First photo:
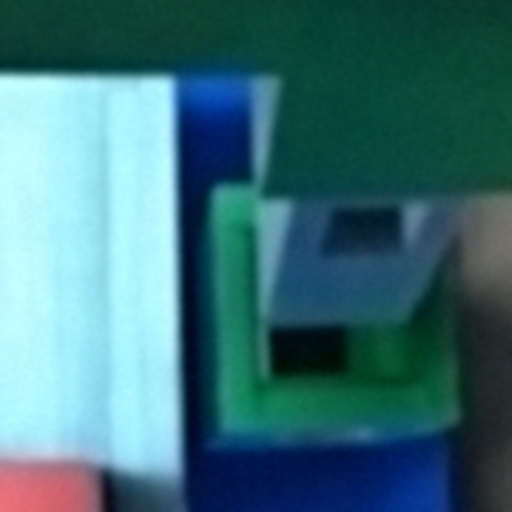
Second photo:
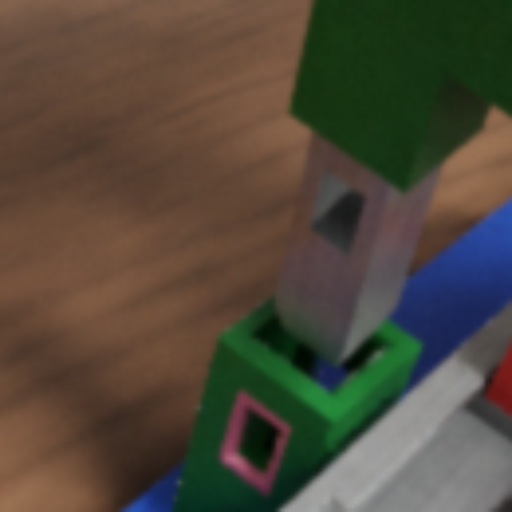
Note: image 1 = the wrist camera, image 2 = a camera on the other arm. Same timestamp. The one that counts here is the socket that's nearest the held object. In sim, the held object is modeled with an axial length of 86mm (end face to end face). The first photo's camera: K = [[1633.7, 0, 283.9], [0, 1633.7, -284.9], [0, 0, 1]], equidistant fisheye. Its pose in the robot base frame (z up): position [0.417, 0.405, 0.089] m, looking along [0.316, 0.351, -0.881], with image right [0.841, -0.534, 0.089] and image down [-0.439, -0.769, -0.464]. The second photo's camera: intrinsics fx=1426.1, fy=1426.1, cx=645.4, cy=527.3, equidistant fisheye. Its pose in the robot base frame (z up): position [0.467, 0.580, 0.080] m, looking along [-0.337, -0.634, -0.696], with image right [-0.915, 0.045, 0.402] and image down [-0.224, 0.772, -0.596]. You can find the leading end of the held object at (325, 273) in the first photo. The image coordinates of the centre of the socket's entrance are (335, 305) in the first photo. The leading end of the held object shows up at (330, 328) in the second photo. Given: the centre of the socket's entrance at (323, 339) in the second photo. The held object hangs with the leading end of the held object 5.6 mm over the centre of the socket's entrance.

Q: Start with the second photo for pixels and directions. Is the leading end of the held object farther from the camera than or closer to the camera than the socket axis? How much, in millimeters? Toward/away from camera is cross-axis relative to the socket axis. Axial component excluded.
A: 3.1 mm closer
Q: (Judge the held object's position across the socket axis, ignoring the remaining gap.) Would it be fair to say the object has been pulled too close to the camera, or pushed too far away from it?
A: pulled
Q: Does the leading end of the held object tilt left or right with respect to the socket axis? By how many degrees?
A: 3 degrees right
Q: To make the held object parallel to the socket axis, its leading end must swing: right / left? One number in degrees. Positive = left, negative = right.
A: 3
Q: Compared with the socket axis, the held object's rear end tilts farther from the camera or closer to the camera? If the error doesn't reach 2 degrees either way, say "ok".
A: Closer
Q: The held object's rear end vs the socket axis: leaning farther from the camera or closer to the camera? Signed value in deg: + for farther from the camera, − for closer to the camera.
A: -9
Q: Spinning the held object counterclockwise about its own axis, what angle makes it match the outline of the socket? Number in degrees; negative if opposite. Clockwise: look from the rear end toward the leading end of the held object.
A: 0
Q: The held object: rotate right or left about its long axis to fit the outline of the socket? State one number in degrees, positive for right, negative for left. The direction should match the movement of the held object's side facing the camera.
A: 0
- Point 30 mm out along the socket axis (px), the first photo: (377, 263)
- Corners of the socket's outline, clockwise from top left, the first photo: (253, 230), (410, 226), (418, 380), (258, 386)
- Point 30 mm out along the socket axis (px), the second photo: (374, 201)
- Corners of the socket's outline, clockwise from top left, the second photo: (254, 335), (314, 289), (390, 344), (333, 393)
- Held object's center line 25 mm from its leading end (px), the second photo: (357, 224)
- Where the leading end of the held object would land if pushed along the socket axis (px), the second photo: (321, 353)
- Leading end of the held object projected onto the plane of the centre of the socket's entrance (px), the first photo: (319, 281)
